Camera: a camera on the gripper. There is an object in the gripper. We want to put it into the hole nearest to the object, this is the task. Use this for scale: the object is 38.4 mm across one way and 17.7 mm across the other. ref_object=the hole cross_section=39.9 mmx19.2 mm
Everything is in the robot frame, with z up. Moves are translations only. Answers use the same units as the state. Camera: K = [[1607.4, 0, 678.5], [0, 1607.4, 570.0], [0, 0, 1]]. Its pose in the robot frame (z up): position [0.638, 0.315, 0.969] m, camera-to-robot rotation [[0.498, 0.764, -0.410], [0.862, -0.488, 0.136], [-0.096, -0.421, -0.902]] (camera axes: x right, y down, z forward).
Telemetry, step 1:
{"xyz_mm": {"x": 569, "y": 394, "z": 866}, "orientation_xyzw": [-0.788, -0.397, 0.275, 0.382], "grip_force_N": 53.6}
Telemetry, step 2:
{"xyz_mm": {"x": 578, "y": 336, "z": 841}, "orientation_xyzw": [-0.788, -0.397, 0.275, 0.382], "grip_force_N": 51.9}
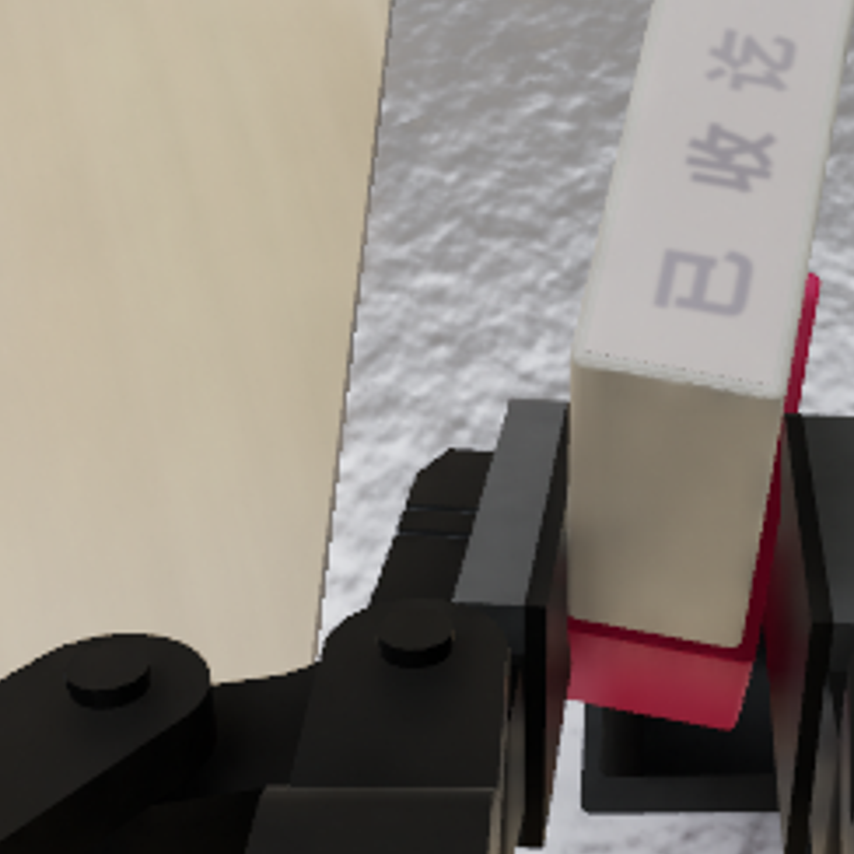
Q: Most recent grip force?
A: 51.9 N
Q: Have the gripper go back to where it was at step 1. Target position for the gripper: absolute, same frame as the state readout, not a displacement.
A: {"x": 569, "y": 394, "z": 866}
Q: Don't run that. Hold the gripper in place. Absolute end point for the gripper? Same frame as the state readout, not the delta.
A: {"x": 578, "y": 336, "z": 841}
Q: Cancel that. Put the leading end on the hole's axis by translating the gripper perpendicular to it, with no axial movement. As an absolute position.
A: {"x": 578, "y": 336, "z": 841}
